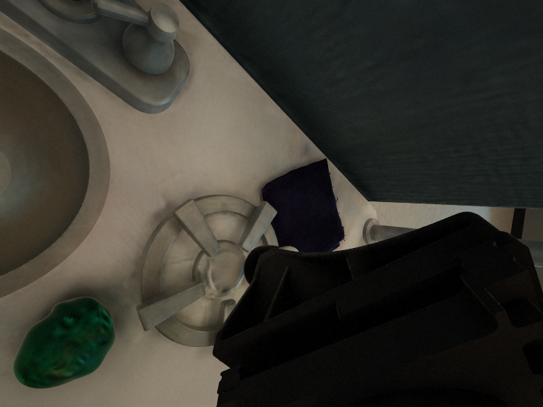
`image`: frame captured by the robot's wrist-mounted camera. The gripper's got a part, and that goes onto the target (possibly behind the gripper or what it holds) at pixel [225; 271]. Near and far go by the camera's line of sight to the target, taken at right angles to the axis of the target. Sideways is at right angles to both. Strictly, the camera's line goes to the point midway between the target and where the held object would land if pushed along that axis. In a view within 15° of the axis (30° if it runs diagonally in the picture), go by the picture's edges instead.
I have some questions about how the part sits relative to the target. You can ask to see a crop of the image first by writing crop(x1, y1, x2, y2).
crop(200, 190, 330, 320)
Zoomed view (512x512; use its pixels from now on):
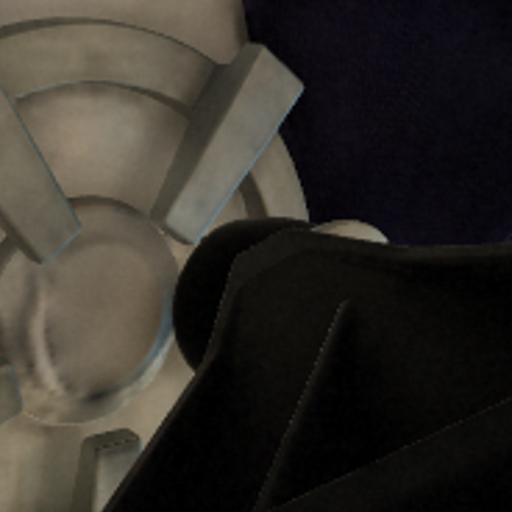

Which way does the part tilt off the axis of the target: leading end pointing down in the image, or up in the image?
down

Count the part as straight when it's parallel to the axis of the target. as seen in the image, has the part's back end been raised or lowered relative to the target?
it's been raised.
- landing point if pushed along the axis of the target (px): (123, 254)
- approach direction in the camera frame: [-0.61, -0.03, 0.79]

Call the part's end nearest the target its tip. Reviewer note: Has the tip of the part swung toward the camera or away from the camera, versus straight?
The tip has swung 5° toward the camera.

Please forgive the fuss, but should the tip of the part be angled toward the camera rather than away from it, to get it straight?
No
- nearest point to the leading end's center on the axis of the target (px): (209, 374)

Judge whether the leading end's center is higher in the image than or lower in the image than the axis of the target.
higher

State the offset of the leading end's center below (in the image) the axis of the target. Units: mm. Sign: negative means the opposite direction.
-14.7
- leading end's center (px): (236, 296)
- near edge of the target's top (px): (32, 291)
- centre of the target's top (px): (99, 319)
